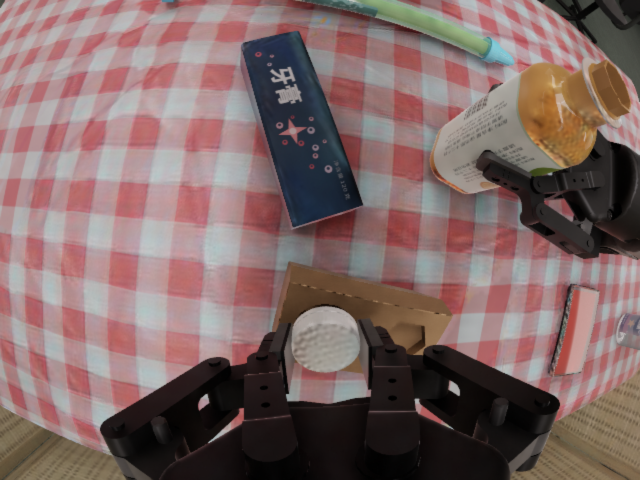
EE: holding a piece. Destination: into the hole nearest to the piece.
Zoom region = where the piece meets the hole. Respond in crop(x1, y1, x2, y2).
crop(230, 200, 410, 380)
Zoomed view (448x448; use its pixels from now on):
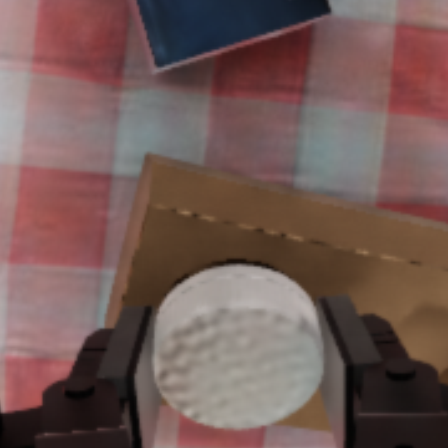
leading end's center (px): (237, 332)
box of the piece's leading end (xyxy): [154, 264, 318, 392]
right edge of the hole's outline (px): (309, 315)
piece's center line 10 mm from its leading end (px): (238, 361)
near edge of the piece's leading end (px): (231, 264)
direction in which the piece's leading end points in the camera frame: [-0.02, -0.34, 0.94]
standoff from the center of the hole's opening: 20.9 mm
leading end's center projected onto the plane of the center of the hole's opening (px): (232, 277)

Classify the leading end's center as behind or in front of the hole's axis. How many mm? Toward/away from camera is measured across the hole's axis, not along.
14.0 mm in front

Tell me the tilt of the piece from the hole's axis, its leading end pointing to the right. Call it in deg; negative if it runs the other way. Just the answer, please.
1

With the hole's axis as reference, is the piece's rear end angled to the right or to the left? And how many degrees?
1 degree left
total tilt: 2 degrees
